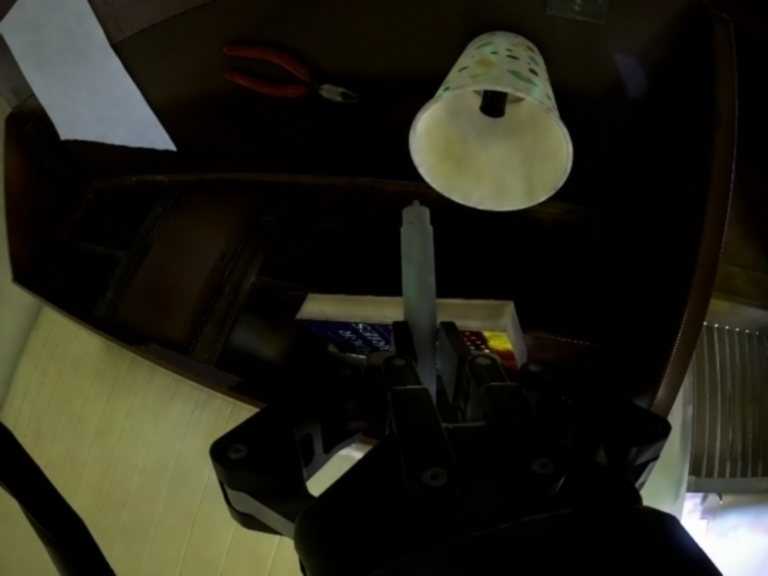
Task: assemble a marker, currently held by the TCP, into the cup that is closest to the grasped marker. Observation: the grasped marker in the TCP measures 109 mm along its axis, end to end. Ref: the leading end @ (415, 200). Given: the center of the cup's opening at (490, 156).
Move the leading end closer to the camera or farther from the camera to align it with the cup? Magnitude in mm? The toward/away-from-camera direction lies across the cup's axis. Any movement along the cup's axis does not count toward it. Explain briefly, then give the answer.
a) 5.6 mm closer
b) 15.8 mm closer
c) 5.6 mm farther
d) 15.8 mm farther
Leading end at (415, 200), cup at (490, 156)
Gap along the axis ≈ 30.8 mm
Pushed straight in, it lands at (427, 162)
Its miss has a component of 20.9 px farther from the camera
Scale that way ≈ 1.32 px/mm
Offset = 20.9 / 1.32 = 15.8 mm
=> b
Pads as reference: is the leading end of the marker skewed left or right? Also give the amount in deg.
0°
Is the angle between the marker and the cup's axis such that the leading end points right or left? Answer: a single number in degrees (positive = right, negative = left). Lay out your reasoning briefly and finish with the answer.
Leading end at (415, 200)
50 mm back along its center line: (418, 293)
If it were straight, that would be at (389, 282)
The difference has a component of 30.5 px right
At about 2.16 px/mm, that's 30.5 / 2.16 = 14.1 mm
Its tail end leans asin(14.1 / 50) = 16° that way, so its leading end points left
=> -16
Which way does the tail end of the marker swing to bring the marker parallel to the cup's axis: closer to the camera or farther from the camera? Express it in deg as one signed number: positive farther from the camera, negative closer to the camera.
-11
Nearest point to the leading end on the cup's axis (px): (483, 196)
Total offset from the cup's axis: 36.5 mm
